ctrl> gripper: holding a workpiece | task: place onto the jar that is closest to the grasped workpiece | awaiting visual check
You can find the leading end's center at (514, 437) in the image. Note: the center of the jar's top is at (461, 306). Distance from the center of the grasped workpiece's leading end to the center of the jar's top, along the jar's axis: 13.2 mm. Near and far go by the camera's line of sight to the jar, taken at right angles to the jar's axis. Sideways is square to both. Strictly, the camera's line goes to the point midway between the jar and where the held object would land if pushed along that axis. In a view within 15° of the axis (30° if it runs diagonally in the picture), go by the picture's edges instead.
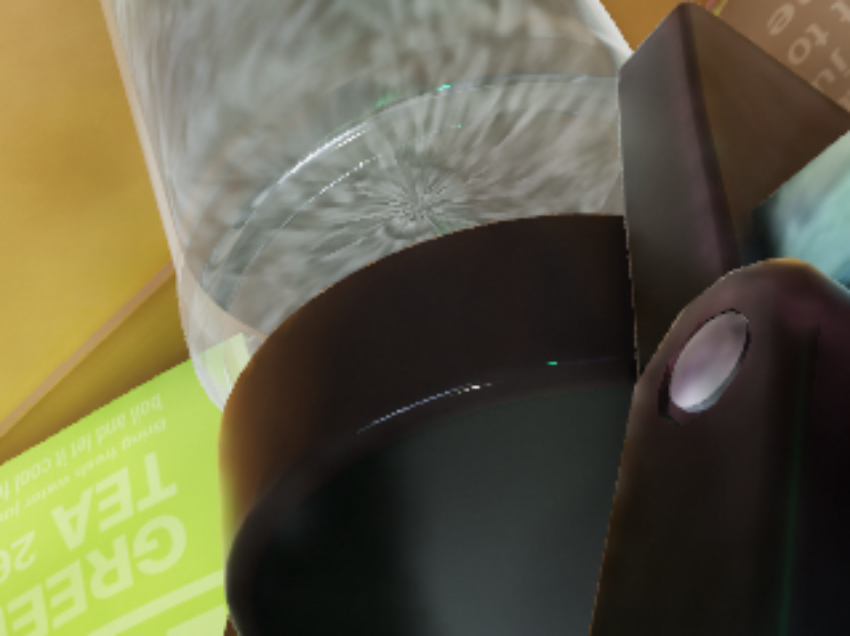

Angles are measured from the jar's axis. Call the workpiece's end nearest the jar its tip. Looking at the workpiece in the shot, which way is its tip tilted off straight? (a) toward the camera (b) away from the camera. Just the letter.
b
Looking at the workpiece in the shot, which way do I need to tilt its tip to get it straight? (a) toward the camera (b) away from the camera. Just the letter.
a
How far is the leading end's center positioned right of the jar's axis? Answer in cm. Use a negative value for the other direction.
-0.04
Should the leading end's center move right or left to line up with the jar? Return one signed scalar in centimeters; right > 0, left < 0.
0.04
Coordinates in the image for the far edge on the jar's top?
(517, 431)
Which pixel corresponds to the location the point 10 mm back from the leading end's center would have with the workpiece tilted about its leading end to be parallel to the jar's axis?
(564, 549)
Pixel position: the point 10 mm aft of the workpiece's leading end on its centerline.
(540, 548)
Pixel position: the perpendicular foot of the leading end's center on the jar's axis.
(519, 435)
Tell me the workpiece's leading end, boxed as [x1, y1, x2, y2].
[216, 210, 816, 596]
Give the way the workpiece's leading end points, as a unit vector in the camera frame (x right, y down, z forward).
[-0.08, -0.77, 0.63]
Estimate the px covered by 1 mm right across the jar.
12.5
